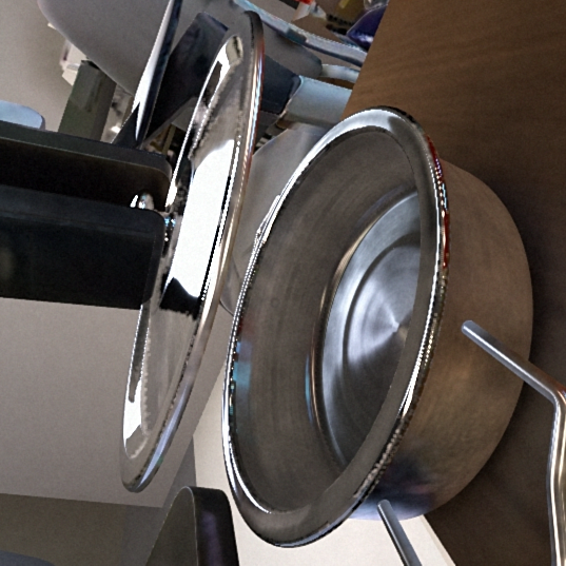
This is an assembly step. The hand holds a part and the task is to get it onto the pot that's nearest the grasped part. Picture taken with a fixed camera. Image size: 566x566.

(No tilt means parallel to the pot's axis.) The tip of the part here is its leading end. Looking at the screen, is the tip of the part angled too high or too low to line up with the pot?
Too high

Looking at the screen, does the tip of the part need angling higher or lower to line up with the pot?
Lower

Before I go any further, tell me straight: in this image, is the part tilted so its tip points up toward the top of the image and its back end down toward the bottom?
Yes

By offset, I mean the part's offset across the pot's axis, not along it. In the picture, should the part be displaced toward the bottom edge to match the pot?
Yes
